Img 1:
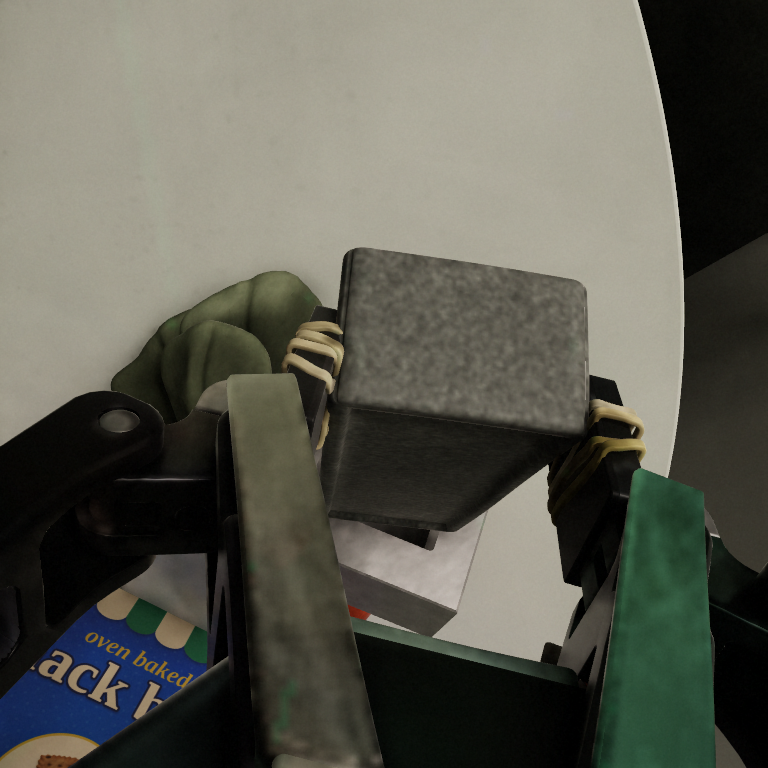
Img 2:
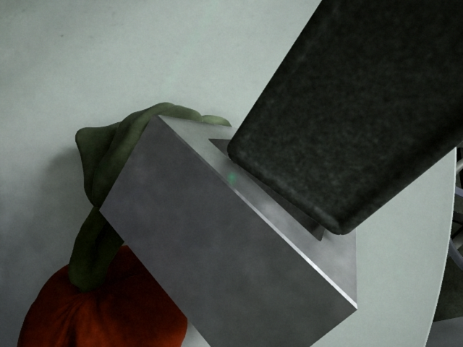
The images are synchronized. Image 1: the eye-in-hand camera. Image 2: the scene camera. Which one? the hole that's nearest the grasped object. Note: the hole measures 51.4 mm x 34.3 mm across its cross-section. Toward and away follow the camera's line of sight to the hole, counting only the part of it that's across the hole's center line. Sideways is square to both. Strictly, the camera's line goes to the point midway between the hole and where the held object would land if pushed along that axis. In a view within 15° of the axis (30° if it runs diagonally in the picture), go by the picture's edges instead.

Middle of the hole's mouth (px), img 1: (379, 480)
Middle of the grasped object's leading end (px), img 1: (389, 479)
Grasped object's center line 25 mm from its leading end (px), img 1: (398, 462)
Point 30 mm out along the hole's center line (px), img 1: (392, 444)
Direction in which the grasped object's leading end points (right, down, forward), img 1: [-0.10, 0.34, 0.94]
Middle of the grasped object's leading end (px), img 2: (286, 178)
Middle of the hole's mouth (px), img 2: (273, 180)
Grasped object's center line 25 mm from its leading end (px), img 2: (331, 125)
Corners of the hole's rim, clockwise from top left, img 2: (205, 137), (242, 140), (330, 215), (320, 242)
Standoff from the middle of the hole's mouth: 4 mm
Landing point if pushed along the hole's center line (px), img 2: (279, 185)
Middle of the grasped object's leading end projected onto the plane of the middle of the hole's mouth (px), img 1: (388, 484)

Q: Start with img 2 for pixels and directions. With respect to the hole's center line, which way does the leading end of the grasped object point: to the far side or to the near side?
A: Far side

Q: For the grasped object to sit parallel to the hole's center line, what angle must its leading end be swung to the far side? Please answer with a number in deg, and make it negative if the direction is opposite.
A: -10

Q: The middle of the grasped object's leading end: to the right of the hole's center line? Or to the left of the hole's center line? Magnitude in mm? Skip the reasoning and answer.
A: Right, 3 mm

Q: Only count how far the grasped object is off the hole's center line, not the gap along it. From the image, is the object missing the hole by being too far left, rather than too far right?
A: No

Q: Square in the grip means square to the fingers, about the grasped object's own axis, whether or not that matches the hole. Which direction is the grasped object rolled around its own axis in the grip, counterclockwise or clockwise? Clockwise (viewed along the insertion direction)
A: Counterclockwise

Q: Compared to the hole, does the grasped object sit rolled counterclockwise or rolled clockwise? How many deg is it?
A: Counterclockwise, 15°

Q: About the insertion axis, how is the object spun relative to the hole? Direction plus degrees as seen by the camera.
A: CCW 15°
